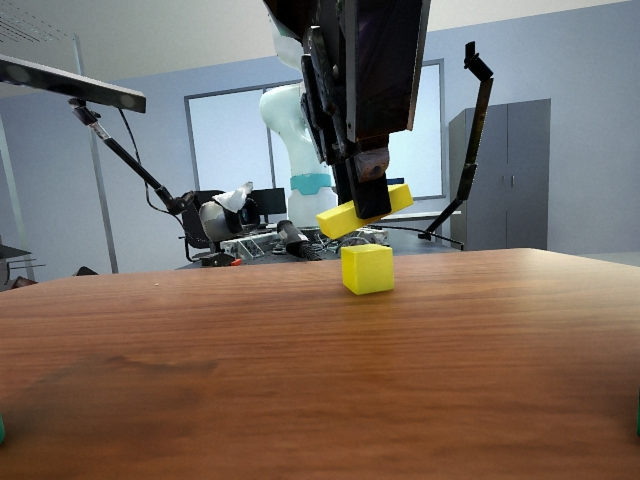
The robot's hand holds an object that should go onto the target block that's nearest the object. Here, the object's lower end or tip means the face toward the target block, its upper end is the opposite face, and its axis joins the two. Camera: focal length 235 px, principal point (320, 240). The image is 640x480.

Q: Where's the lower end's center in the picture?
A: (365, 219)

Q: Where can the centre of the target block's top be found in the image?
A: (365, 247)

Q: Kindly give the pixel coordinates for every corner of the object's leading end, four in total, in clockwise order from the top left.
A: (322, 233), (392, 202), (415, 203), (332, 240)

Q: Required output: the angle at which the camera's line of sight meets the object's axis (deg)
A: 77

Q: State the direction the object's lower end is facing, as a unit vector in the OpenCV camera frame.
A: [0.36, 0.90, 0.24]

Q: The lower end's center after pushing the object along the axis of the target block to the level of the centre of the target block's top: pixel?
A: (367, 248)

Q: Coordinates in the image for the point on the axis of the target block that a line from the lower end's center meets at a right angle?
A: (363, 219)

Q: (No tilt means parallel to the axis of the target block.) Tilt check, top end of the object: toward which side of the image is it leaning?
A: Left

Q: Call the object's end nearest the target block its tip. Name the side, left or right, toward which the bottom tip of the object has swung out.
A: right

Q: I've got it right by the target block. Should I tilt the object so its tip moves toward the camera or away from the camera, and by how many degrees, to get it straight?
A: Tip toward the camera, 12°

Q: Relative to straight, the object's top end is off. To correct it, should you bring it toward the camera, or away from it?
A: away

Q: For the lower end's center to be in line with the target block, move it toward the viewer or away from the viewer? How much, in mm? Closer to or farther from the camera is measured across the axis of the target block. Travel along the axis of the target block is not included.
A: Hard to tell from this view: probably between 10 mm toward and 11 mm away. I'd look again from closer, or from another side.
